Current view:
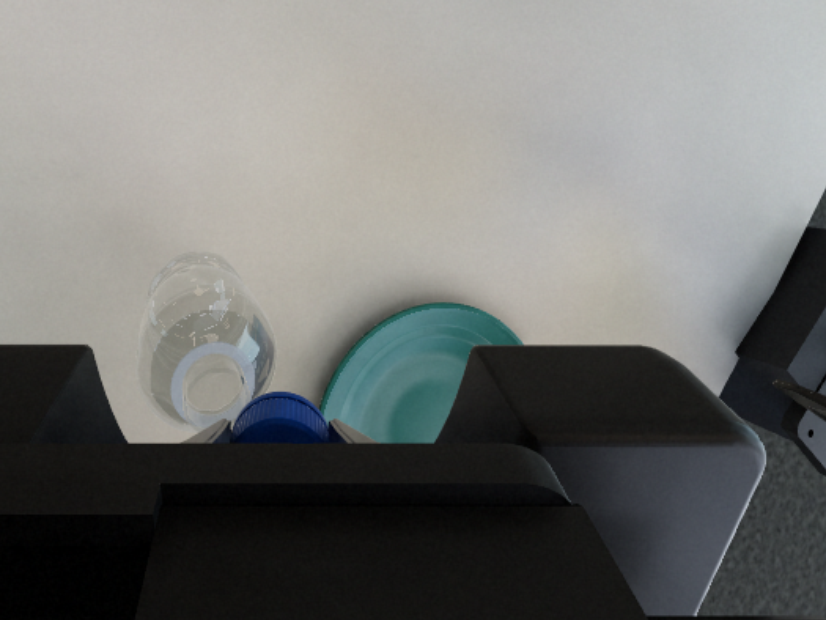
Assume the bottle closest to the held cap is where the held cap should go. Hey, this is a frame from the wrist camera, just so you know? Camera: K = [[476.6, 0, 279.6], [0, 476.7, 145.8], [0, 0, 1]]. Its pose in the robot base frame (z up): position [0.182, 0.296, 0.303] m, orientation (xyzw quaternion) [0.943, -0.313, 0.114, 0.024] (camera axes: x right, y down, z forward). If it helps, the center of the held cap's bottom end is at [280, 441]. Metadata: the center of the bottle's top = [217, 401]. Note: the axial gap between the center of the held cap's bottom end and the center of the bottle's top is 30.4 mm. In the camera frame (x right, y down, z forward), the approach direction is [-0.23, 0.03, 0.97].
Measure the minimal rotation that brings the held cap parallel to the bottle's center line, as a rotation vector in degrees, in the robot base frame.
[8, 12, 0]

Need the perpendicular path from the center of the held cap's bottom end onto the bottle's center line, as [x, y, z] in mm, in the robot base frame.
[-13.6, 8.7, 0.0]

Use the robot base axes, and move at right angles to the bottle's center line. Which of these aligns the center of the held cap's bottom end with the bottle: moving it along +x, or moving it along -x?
-x

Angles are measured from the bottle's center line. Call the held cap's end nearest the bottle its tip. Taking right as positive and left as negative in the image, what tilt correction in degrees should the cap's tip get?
-14.6°

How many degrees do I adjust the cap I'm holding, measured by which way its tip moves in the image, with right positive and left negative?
-14.6°

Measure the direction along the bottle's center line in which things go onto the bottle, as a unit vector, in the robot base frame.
[0.00, 0.00, -1.00]
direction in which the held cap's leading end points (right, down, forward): [0.03, 0.01, 1.00]
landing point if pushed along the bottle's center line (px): [261, 393]
